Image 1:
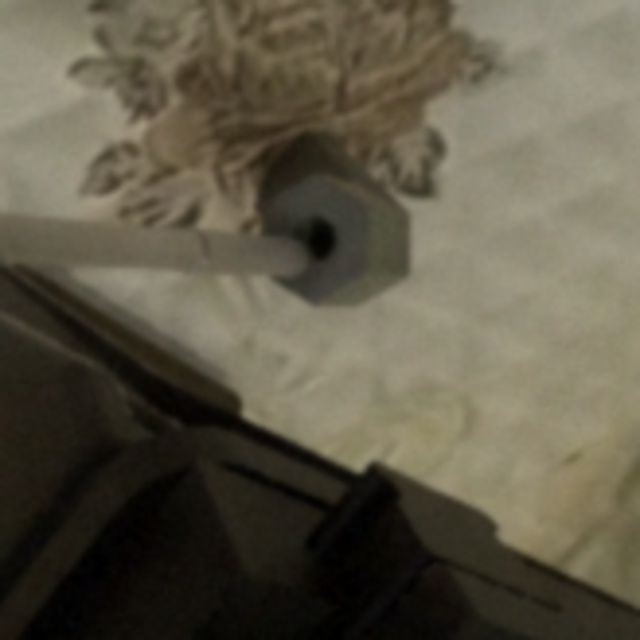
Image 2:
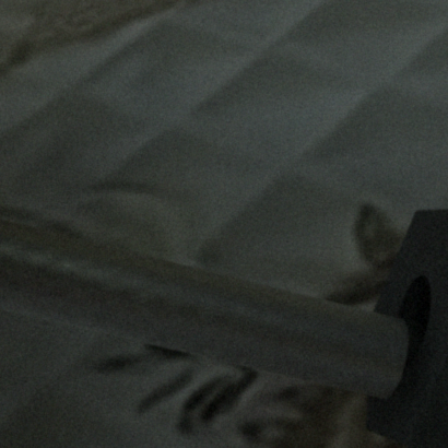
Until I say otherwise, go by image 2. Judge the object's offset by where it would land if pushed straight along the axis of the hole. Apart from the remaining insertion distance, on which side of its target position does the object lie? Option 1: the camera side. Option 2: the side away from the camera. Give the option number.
1
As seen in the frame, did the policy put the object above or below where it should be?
Below
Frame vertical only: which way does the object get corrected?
Toward the top
